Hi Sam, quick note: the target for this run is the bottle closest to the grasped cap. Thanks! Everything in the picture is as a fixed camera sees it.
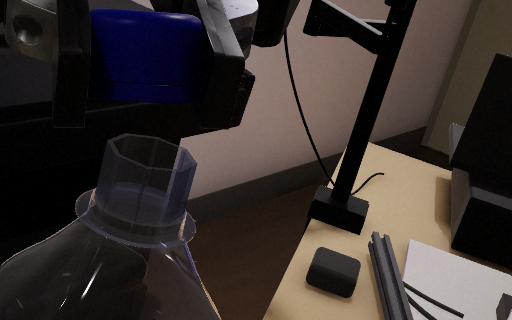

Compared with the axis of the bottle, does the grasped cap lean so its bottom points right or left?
Right
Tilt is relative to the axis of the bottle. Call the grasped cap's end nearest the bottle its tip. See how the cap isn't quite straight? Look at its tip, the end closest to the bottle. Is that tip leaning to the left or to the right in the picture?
Right
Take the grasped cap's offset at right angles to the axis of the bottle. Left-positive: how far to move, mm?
-6.2 mm
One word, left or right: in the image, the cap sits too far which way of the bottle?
left
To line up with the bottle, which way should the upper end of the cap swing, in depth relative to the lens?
Toward the lens
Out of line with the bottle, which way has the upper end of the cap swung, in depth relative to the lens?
Away from the lens
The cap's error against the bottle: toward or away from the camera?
Toward
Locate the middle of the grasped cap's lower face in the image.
(140, 96)
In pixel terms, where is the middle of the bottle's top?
(152, 151)
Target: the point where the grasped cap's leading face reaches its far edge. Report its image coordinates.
(145, 92)
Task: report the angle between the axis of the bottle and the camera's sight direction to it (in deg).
69
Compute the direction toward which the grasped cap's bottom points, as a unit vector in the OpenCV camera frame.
[-0.07, 0.99, 0.15]
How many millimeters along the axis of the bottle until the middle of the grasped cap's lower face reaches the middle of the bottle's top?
16.0 mm
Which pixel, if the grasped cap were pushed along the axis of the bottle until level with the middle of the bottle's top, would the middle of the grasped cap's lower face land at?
(126, 155)
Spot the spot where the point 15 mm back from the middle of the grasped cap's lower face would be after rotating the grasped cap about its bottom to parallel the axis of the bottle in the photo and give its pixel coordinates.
(154, 38)
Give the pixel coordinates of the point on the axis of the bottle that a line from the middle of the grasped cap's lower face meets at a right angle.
(167, 94)
